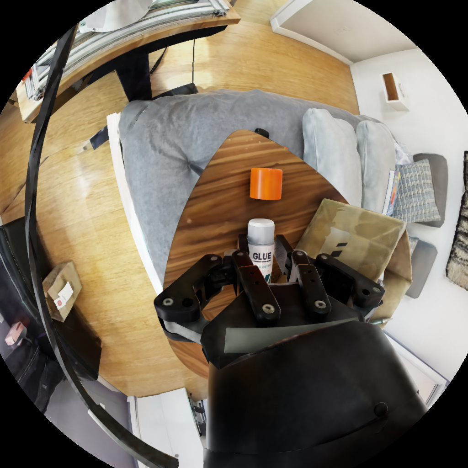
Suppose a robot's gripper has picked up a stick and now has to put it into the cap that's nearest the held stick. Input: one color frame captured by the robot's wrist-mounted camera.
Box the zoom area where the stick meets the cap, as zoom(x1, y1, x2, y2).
zoom(210, 180, 320, 290)
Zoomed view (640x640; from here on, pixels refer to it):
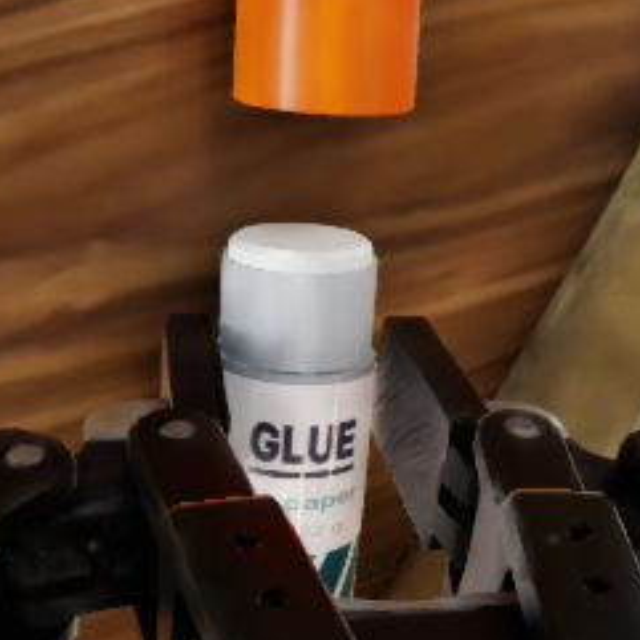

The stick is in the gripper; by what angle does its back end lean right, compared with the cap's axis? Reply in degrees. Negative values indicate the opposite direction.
1

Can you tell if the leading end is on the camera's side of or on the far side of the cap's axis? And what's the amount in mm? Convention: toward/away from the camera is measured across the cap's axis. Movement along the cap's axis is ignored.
Can't tell exactly from this view: somewhere between 9.0 mm to the camera's side and 4.0 mm to the far side. I'd look again from closer, or from another side.

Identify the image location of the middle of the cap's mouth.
[323, 101]

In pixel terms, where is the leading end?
[301, 235]

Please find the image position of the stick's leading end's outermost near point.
[299, 251]

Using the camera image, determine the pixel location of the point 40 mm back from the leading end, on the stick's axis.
[287, 470]

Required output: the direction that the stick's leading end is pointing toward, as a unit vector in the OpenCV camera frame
[0.01, -0.96, -0.29]

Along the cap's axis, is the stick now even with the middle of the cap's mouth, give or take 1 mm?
no

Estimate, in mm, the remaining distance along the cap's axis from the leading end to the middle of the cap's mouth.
21.2 mm

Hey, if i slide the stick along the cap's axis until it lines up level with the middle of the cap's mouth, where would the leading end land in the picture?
[308, 99]

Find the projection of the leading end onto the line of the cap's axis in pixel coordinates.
[316, 237]

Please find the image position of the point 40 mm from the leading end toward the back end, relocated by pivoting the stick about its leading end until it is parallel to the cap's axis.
[285, 465]

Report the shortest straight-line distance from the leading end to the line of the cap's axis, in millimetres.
2.5 mm
